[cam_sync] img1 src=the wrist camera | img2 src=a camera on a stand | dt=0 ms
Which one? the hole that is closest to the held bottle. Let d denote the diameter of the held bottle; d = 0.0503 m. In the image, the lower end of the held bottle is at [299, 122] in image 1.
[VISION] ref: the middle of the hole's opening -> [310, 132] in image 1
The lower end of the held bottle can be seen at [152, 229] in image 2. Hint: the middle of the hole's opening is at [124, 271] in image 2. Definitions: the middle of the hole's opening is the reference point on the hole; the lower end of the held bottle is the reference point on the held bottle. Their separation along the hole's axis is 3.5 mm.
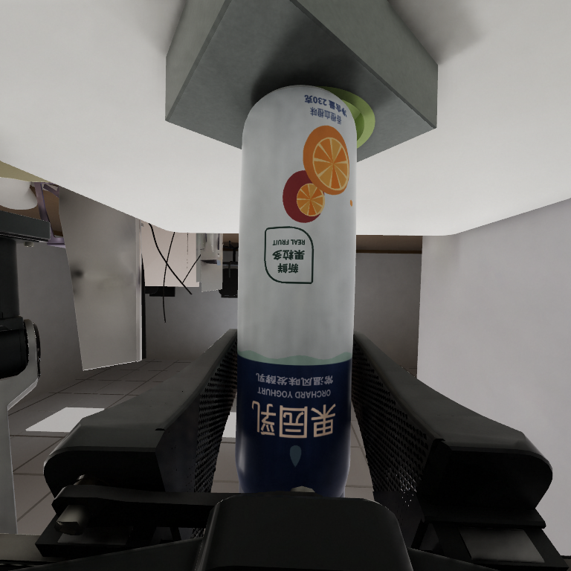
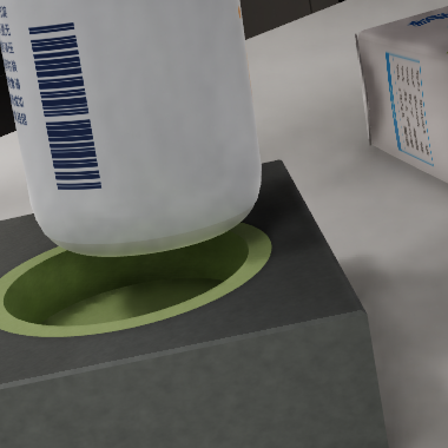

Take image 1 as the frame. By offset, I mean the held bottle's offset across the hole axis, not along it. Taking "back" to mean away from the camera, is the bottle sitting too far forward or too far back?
too far forward
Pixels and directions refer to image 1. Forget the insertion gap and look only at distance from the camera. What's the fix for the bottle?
Move it away from the camera.
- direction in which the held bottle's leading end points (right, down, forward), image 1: [0.02, -1.00, 0.07]
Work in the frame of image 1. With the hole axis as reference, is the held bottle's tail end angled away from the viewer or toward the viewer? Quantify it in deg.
4.5° toward
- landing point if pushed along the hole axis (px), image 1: [299, 114]
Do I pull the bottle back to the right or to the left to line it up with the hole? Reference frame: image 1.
right
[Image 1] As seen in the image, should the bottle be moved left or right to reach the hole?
Right
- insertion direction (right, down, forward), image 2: [0.23, 0.91, 0.34]
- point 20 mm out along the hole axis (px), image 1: [309, 172]
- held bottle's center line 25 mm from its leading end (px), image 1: [298, 175]
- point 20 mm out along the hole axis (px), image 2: [103, 181]
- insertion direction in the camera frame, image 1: [0.02, -1.00, -0.01]
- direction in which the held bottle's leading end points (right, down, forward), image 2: [0.17, 0.94, 0.29]
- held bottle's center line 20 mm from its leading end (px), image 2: [138, 139]
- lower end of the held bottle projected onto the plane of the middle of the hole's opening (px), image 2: [155, 243]
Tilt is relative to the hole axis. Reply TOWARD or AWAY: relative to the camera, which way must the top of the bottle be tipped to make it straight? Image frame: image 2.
TOWARD
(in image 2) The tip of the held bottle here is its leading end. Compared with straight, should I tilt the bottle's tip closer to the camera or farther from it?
Farther from the camera.
